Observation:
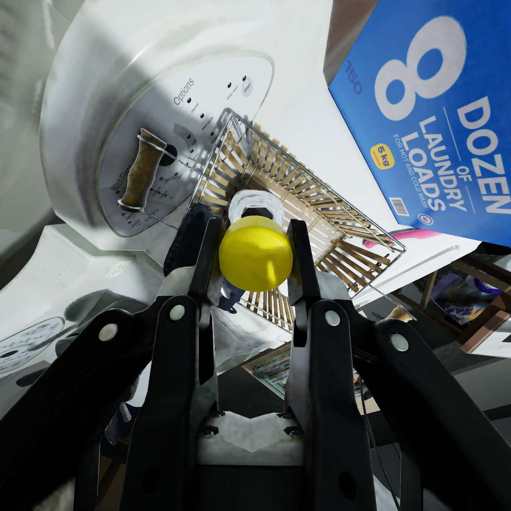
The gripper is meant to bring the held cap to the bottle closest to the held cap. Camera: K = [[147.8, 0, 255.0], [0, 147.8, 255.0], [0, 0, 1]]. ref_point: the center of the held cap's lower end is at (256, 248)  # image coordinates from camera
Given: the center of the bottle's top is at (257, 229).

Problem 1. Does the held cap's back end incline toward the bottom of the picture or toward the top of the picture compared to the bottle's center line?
down
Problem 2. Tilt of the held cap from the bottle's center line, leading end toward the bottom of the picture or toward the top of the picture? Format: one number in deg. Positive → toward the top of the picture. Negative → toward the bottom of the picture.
+8
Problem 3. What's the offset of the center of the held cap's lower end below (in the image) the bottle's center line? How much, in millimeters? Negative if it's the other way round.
+7.0
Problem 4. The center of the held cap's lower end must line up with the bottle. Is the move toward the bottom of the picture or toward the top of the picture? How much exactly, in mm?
7.0 mm up
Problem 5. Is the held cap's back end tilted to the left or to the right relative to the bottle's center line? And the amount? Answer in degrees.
1° right
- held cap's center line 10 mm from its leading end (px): (255, 257)
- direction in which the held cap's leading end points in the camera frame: [0.03, -0.51, 0.86]
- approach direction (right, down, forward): [0.04, -0.38, 0.92]
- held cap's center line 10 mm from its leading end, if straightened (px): (255, 255)
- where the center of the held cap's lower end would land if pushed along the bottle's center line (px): (257, 240)
